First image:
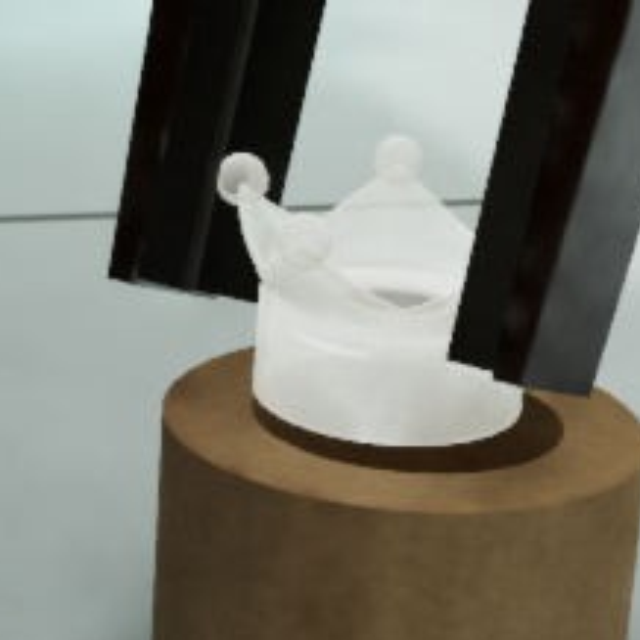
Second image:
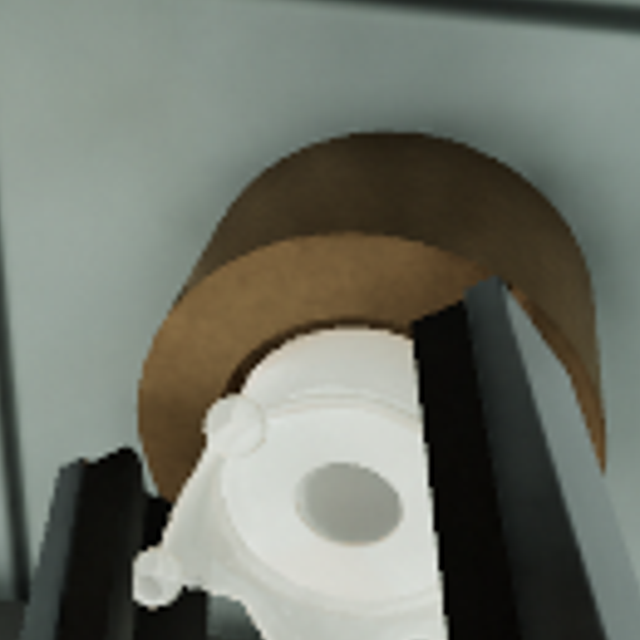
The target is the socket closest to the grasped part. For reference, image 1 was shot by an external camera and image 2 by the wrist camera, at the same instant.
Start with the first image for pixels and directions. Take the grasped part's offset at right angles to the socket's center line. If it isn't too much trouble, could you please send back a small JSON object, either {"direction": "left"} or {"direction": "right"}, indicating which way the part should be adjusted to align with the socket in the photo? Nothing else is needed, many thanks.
{"direction": "right"}

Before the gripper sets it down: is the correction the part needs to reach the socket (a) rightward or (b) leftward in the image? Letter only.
a

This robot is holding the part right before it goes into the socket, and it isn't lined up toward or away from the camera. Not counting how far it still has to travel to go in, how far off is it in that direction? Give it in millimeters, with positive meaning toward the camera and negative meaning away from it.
+1.2 mm
